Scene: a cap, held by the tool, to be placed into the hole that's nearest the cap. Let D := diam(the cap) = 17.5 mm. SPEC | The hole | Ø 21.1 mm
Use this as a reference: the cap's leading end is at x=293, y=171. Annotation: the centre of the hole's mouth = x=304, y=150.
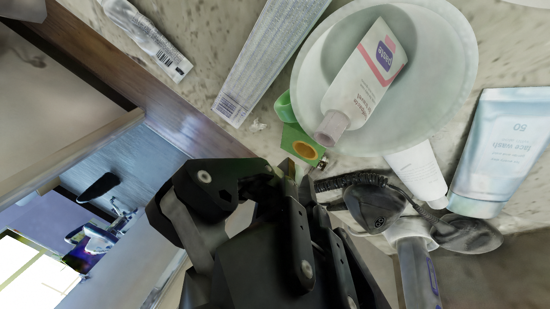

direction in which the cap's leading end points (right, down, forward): [0.25, -0.53, 0.81]
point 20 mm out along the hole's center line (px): x=294, y=167
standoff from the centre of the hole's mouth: 23.4 mm
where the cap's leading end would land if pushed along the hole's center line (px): x=306, y=151

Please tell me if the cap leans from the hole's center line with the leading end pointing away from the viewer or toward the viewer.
away

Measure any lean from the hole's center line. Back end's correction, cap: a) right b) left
b

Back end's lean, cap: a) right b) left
a
